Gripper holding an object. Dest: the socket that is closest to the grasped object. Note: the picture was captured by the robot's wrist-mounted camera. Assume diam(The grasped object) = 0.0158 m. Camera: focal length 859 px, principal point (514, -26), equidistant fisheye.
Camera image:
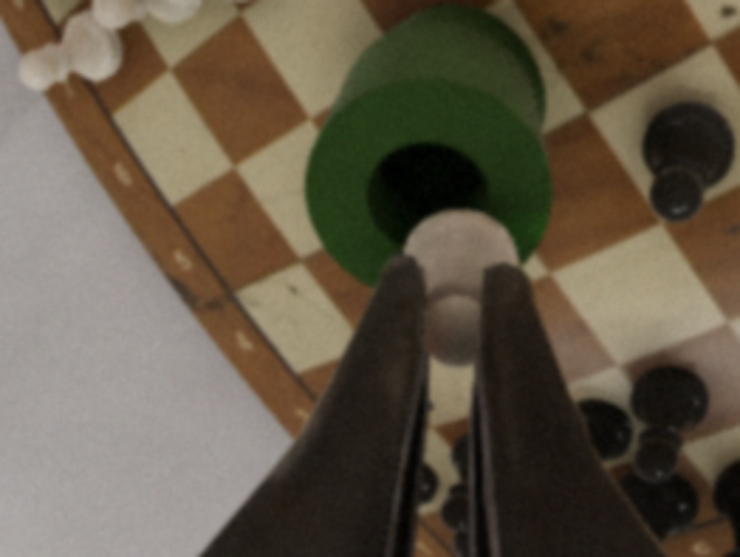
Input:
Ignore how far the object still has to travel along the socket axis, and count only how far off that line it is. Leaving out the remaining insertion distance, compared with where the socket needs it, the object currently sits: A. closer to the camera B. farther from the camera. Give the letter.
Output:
B
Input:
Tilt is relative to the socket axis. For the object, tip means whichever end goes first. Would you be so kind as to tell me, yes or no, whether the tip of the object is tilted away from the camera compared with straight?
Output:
Yes
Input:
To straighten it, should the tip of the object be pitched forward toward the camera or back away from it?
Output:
The tip should be pitched forward toward the camera.
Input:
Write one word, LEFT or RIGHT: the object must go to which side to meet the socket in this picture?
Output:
LEFT
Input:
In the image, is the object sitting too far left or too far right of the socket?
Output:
Right
